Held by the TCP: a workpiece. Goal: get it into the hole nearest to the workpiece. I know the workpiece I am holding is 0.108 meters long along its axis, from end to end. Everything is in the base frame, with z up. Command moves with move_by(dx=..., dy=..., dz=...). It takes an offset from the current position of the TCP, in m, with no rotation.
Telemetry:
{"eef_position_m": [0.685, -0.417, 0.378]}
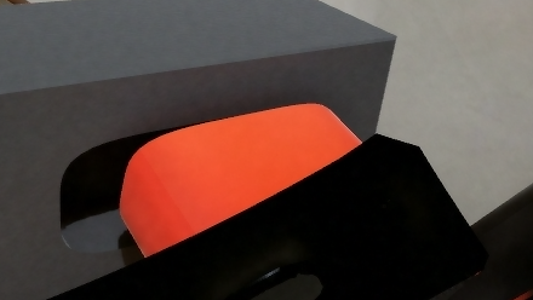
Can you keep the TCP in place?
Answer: move_by(dx=0.000, dy=0.000, dz=0.000)
